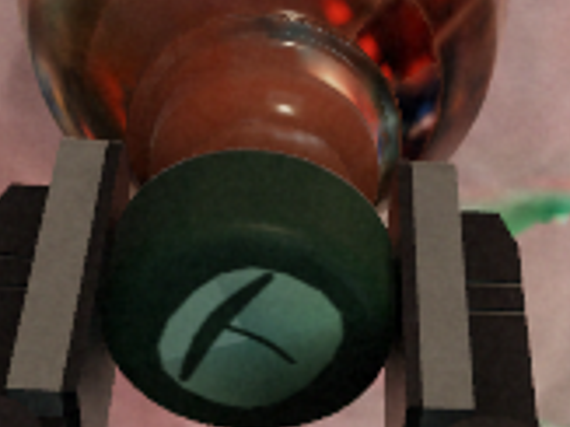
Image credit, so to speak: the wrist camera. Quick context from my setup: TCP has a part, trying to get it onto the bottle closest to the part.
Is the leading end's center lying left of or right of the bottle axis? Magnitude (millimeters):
0 mm

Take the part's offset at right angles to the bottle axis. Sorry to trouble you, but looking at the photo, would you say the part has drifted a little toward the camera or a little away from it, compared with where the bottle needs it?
away

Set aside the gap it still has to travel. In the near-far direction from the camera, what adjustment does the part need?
Move it nearer the camera.

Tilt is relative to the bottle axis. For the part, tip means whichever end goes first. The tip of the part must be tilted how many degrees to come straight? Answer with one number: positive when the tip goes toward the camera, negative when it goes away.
-2°

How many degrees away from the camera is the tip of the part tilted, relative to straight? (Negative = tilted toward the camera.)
-2°
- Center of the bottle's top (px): (263, 205)
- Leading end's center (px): (257, 251)
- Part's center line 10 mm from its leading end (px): (254, 308)
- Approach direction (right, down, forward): [-0.09, -0.60, 0.79]
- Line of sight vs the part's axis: 38 degrees
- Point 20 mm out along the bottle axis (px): (259, 315)
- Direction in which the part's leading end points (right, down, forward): [-0.07, -0.63, 0.77]
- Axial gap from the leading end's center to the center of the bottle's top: 2 mm
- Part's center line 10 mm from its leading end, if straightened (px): (255, 305)
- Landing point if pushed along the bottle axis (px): (257, 242)
